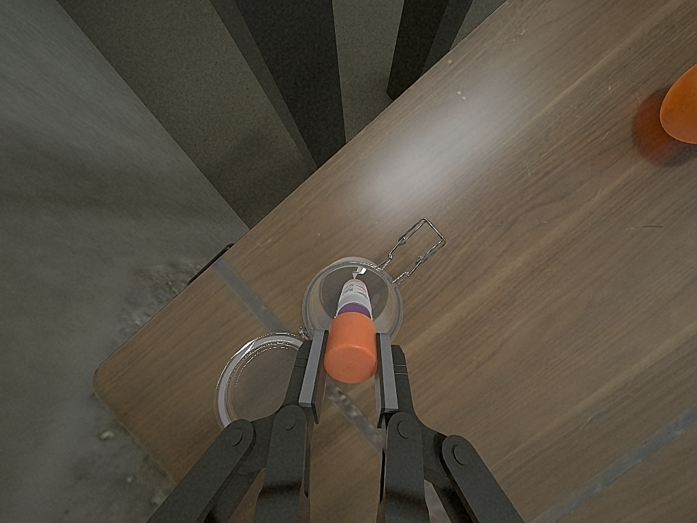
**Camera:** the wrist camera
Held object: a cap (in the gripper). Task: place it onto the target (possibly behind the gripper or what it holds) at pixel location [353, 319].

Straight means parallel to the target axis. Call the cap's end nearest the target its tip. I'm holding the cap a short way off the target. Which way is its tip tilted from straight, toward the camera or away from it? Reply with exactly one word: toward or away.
toward
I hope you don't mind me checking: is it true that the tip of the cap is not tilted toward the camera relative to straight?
No
